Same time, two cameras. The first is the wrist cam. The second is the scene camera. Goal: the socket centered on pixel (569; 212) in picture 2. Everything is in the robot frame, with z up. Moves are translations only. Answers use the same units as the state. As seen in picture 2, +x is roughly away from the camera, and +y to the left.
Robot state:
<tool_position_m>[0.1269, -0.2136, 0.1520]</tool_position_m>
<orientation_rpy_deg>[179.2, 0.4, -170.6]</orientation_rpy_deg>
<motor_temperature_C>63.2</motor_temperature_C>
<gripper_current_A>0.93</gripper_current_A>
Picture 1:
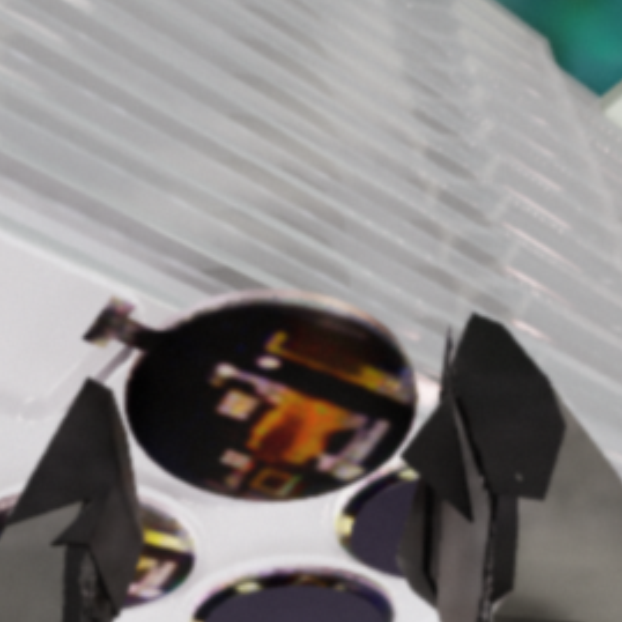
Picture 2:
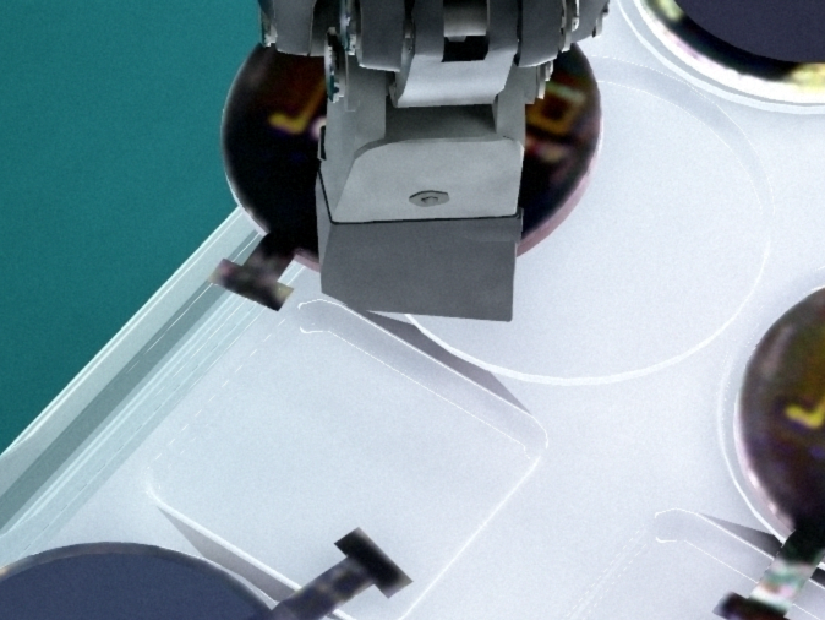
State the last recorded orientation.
[179.2, 0.4, -170.6]
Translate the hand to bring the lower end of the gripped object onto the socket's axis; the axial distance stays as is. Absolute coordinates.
[0.1218, -0.2328, 0.1520]
